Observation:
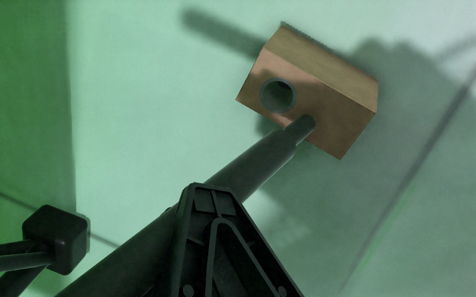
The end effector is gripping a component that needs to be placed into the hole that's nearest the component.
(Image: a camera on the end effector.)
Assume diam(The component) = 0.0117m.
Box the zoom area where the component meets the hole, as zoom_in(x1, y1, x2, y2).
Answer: zoom_in(220, 80, 380, 240)
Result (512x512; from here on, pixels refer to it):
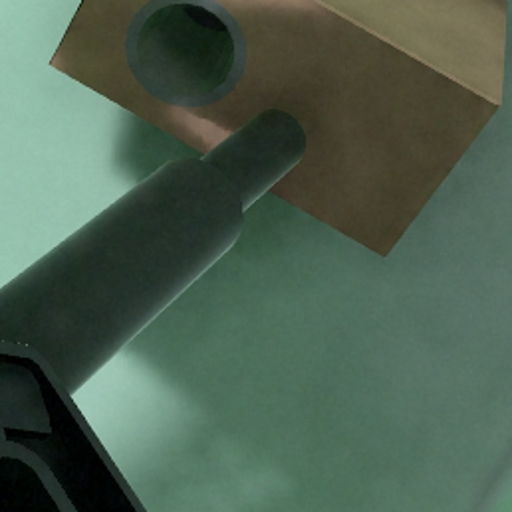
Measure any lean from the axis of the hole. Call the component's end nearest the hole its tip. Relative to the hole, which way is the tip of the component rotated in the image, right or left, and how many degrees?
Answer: Right, 15 degrees
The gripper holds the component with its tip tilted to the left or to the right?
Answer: The tip is tilted to the right.
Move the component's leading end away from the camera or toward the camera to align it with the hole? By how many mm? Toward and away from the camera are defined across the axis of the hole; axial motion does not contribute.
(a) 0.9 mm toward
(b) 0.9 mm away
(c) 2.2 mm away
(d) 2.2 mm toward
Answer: d
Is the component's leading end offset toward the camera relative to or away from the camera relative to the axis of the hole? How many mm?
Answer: Away, 2.2 mm
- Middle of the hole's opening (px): (185, 50)
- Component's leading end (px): (278, 137)
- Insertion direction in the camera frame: [0.28, -0.47, 0.84]
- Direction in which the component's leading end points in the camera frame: [0.52, -0.38, 0.77]
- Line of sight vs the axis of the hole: 25°
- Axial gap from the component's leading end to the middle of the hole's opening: 7.1 mm
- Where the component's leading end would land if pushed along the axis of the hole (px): (287, 113)
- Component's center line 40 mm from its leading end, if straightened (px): (216, 305)
